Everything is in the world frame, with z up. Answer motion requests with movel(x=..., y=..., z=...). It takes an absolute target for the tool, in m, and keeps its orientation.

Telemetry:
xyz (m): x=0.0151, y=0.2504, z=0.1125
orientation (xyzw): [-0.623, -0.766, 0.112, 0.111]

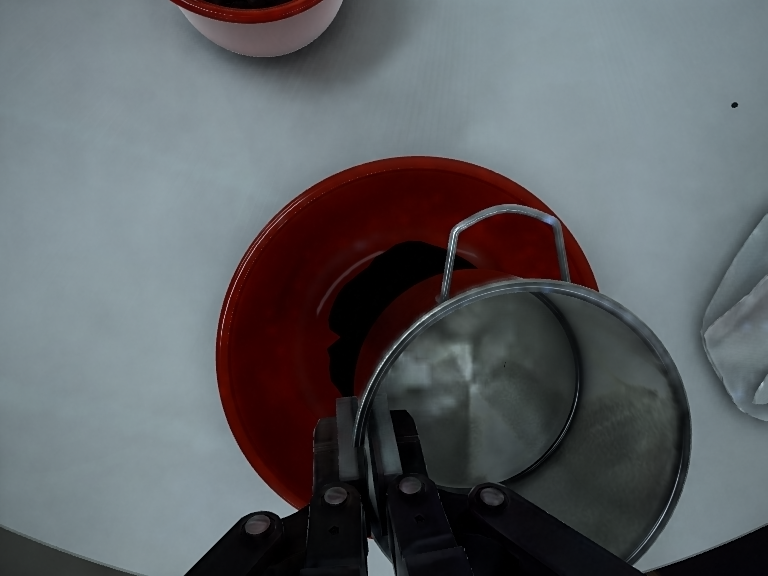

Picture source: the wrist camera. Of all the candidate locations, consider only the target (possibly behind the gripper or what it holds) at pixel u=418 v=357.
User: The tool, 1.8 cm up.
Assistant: movel(x=0.0151, y=0.2504, z=0.1305)

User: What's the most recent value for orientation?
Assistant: [-0.623, -0.766, 0.112, 0.111]
